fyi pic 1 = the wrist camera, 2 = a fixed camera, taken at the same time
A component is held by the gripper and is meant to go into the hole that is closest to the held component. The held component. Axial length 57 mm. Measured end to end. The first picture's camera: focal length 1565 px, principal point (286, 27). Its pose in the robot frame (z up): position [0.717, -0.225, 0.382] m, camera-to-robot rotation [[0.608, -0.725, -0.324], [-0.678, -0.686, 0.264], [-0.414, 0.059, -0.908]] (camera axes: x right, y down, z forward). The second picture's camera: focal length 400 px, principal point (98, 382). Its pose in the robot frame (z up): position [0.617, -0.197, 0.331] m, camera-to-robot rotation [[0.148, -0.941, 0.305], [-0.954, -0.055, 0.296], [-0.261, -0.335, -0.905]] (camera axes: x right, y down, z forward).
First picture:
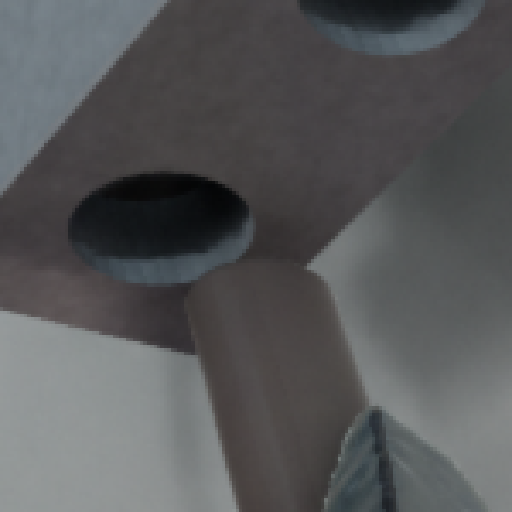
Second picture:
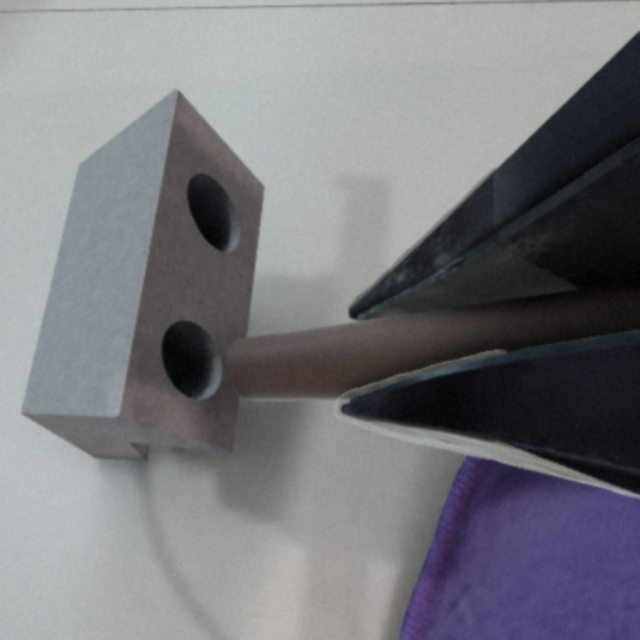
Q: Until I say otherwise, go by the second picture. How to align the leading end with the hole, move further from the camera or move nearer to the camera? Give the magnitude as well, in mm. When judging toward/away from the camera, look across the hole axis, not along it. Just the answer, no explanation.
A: 9.1 mm nearer
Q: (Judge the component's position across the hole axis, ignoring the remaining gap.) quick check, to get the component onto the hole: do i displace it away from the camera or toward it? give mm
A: toward the camera, 9.1 mm
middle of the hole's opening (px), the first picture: (163, 230)
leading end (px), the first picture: (259, 298)
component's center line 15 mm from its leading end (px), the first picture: (301, 433)
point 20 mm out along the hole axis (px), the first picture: (214, 410)
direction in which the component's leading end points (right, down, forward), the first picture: [-0.25, -0.67, 0.69]
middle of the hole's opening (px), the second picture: (193, 360)
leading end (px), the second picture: (246, 370)
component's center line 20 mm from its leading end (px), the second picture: (356, 362)
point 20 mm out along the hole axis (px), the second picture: (294, 350)
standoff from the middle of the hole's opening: 6.0 mm
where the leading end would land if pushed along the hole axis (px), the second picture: (221, 371)
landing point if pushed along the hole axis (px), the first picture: (243, 250)
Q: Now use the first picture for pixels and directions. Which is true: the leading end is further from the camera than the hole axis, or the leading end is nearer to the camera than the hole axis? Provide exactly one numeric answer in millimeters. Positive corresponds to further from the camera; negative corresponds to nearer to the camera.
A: 6.7
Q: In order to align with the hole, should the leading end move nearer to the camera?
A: yes
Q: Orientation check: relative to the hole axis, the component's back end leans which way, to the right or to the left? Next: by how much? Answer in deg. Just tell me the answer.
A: 1° left
